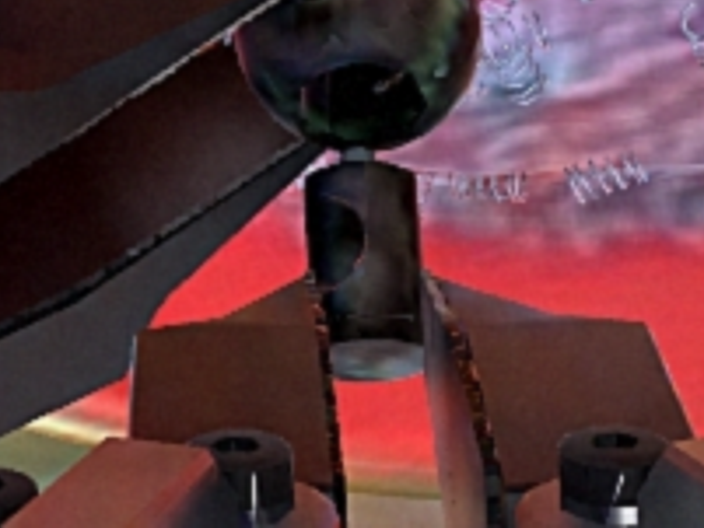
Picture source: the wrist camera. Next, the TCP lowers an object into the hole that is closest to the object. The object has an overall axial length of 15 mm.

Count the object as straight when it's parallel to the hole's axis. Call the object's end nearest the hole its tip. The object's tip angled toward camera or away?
toward

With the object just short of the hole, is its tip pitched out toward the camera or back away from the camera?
Out toward the camera

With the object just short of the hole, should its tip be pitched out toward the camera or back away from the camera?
Back away from the camera

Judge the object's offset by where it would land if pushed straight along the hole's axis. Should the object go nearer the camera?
Yes

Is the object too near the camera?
No
